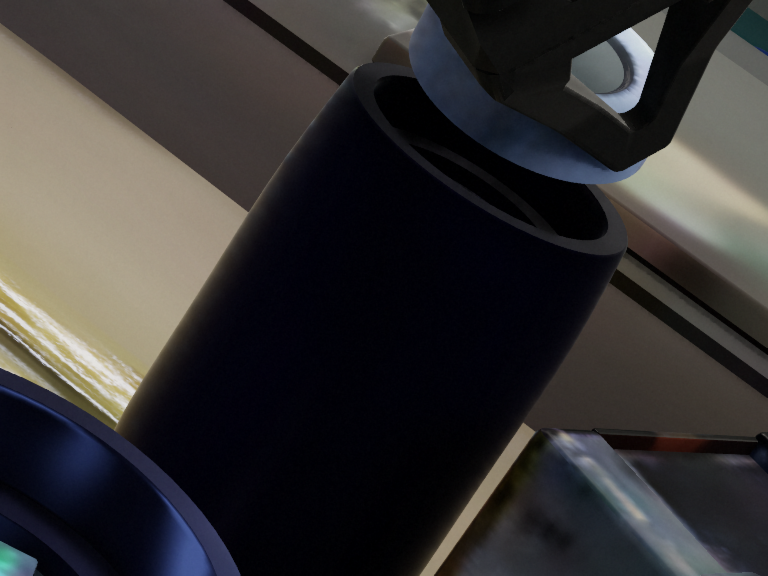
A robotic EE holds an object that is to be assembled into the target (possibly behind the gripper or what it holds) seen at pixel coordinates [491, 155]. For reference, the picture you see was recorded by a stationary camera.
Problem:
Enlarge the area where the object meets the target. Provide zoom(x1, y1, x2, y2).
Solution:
zoom(230, 0, 690, 460)
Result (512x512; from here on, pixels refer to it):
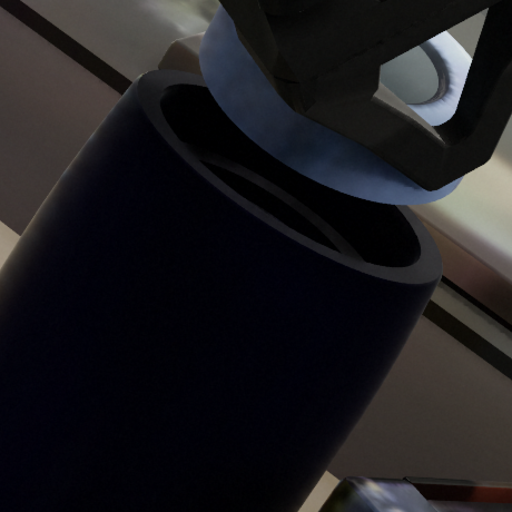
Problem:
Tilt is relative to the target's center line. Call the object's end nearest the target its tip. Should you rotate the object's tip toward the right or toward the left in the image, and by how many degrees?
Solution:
Toward the left, 3°
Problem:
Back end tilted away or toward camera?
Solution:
toward
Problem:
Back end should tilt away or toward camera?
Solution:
away
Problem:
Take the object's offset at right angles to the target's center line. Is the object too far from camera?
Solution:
Yes
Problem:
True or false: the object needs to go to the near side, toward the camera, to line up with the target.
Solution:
True
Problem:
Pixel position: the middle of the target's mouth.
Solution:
(291, 173)
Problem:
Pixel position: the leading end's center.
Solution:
(333, 105)
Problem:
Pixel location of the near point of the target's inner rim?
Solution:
(265, 212)
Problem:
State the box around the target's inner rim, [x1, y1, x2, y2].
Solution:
[161, 85, 418, 265]
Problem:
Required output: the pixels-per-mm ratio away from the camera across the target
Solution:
1.4
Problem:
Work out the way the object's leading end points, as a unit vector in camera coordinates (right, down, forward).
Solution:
[-0.40, 0.71, 0.58]
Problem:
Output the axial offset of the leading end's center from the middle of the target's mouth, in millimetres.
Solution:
15.8 mm
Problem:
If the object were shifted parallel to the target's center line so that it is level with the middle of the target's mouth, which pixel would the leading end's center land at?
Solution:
(292, 168)
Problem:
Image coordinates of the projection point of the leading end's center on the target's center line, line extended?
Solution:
(332, 110)
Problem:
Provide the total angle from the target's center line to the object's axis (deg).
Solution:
14°
